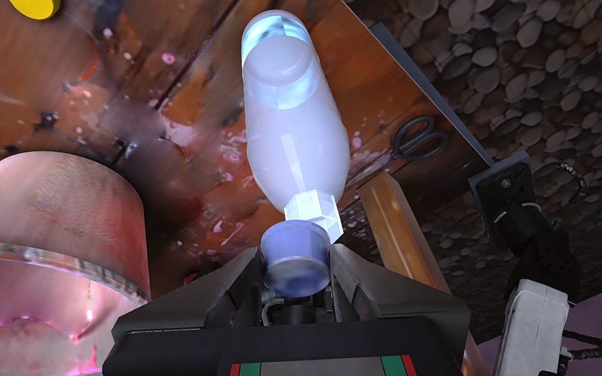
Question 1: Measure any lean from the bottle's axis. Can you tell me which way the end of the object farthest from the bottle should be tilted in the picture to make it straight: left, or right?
Right
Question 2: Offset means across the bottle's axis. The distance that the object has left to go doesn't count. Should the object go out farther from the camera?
No
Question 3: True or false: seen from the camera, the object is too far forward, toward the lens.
False
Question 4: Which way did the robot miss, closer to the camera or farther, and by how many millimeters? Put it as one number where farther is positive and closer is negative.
+1.5 mm
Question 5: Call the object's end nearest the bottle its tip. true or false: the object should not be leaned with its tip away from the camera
true
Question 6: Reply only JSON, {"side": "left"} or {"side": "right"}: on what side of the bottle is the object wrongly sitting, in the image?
{"side": "left"}
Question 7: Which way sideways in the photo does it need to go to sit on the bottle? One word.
right
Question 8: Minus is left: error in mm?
-10.4 mm
